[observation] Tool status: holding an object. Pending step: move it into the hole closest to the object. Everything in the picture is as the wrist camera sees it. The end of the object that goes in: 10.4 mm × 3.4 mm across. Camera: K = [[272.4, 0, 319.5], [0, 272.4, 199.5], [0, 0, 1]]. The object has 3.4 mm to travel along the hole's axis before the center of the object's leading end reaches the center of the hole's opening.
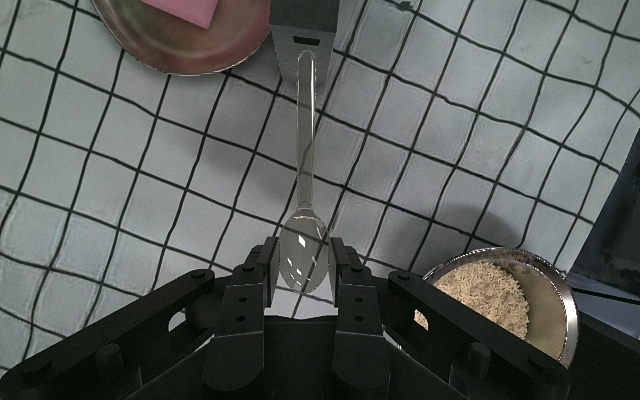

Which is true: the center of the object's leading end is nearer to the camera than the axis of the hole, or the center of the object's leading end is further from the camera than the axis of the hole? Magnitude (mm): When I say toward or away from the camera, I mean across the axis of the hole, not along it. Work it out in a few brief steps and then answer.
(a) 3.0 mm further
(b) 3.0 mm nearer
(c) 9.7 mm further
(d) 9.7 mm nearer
Leading end at (306, 50), hole at (306, 41)
Gap along the axis ≈ 3.4 mm
Pushed straight in, it lands at (307, 44)
Its miss has a component of 2.7 px further from the camera
Scale that way ≈ 0.9 px/mm
Offset = 2.7 / 0.9 = 3.0 mm
Final answer: a
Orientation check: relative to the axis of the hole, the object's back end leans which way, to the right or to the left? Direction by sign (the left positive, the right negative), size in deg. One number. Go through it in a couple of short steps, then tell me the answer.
Leading end at (306, 50)
50 mm back along its center line: (305, 145)
If it were straight, that would be at (297, 145)
The difference has a component of 7.6 px to the right
At about 1.82 px/mm, that's 7.6 / 1.82 = 4.2 mm
Its back end leans asin(4.2 / 50) = 5° that way, so its leading end points to the left
Final answer: -5
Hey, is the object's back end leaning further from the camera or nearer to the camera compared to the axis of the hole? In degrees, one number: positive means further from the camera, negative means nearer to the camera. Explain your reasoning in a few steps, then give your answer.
If it were straight, the object would be seen about 67° from end-on
It's seen about 68° from end-on
Its back end leans 68 - 67 = 1° further from the camera, so its leading end points nearer to the camera
Final answer: 1
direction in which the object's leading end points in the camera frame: [0.02, -0.99, -0.11]
